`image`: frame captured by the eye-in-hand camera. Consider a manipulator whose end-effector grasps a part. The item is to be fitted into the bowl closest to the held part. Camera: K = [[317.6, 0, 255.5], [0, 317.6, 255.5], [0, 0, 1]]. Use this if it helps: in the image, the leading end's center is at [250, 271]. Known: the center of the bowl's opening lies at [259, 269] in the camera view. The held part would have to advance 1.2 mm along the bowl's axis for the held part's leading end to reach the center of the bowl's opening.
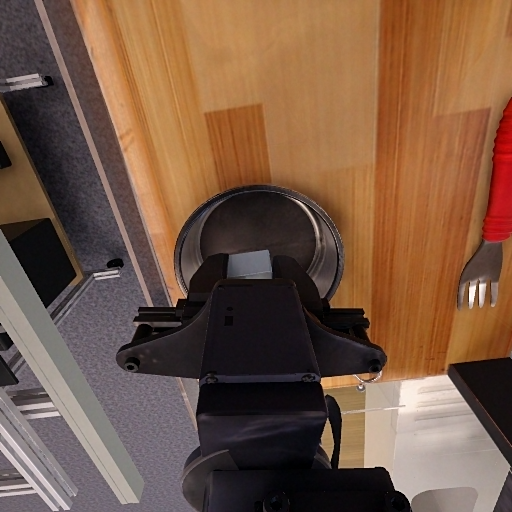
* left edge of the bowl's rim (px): [180, 271]
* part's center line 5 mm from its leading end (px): [250, 275]
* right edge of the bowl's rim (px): [337, 266]
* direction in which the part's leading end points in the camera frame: [-0.03, -0.48, 0.88]
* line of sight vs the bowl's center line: 30 degrees
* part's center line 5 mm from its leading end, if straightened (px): [250, 275]
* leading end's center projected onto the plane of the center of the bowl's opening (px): [250, 269]
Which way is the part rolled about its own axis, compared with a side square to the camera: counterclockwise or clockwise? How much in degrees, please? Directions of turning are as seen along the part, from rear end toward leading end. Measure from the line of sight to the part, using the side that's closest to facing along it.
counterclockwise, 9 degrees
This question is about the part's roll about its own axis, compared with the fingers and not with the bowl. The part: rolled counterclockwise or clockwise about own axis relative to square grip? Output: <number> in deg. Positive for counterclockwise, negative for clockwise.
+11
